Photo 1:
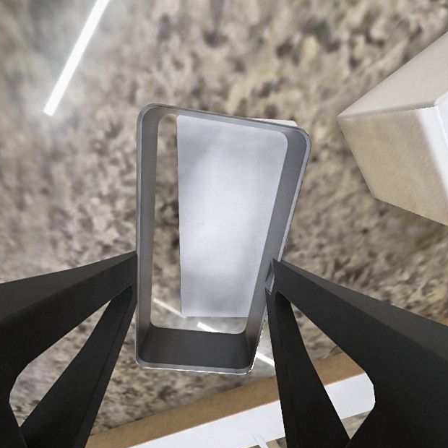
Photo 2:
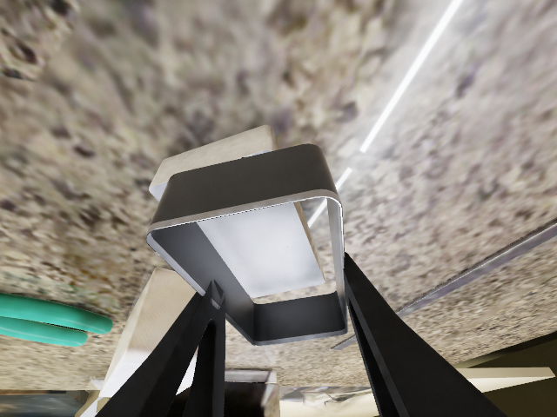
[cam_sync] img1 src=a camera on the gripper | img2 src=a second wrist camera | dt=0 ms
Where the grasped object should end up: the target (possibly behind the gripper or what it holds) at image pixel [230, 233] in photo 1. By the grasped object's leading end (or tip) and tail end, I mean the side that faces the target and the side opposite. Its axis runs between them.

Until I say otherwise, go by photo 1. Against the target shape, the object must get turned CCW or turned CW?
CCW

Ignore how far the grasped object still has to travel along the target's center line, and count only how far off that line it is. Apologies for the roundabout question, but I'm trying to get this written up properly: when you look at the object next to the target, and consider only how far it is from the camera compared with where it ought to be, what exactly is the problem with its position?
It's too far from the camera

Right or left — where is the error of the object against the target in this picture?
Left
